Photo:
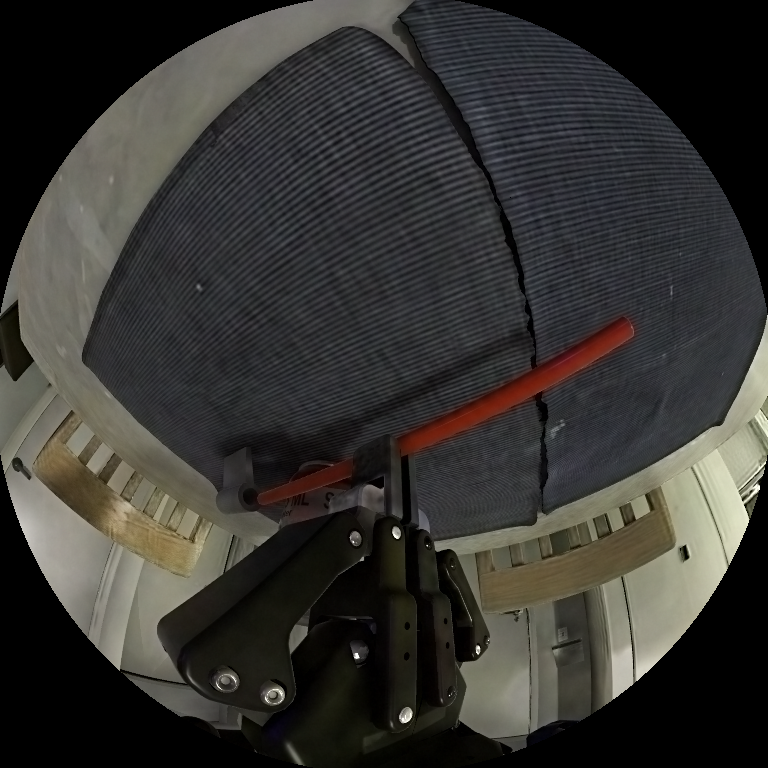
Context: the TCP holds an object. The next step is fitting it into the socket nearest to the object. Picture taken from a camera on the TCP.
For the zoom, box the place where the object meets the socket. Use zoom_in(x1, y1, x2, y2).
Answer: zoom_in(210, 460, 310, 560)
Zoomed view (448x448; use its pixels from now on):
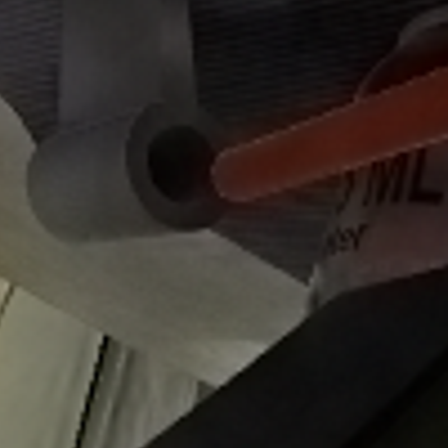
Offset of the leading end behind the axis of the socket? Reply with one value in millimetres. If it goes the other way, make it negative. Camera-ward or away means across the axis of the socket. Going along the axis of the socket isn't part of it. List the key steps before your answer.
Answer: Leading end at (234, 176), socket at (183, 164)
Gap along the axis ≈ 16.3 mm
Pushed straight in, it lands at (185, 187)
Its miss has a component of 4.4 px toward the viewer
Scale that way ≈ 4.83 px/mm
Offset = 4.4 / 4.83 = 0.9 mm
Final answer: -0.9
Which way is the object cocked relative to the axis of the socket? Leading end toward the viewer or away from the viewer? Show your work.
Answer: Leading end at (234, 176)
50 mm back along its center line: (413, 114)
If it were straight, that would be at (433, 129)
The difference has a component of 13.8 px toward the viewer
At about 5.55 px/mm, that's 13.8 / 5.55 = 2.5 mm
Its back end leans asin(2.5 / 50) = 3° that way, so its leading end points away from the viewer
Final answer: away
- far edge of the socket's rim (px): (216, 157)
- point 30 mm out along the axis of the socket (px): (278, 141)
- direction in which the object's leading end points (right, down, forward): [-0.78, 0.46, 0.43]
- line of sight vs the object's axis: 30°
